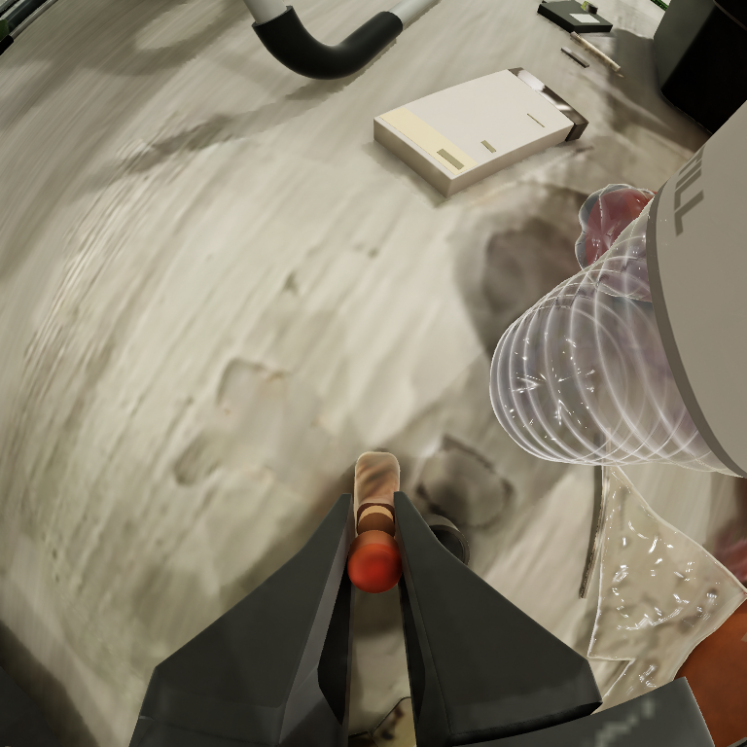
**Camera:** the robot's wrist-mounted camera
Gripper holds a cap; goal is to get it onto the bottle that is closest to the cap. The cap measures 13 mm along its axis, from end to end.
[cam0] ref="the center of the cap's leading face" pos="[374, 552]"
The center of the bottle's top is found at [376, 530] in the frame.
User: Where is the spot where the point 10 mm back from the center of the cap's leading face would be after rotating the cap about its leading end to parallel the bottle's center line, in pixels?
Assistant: [374, 566]
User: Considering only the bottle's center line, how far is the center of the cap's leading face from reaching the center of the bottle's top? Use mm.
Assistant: Hard to tell when looking along the axis: roughly 0 to 2 mm. A look from the side would settle it.
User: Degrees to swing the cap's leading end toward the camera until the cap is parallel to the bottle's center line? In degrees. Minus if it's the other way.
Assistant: 0
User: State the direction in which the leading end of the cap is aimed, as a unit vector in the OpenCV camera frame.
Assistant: [0.00, 0.16, 0.99]
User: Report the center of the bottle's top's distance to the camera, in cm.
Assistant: 9.7 cm
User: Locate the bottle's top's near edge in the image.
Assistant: [376, 512]
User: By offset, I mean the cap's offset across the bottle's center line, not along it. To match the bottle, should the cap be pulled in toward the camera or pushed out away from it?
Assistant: Pulled in
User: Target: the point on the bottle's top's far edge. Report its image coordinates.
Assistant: [376, 548]
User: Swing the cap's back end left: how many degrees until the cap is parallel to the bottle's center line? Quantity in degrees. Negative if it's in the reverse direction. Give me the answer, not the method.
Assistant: +1
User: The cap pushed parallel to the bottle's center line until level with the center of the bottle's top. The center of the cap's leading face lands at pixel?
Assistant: [374, 552]
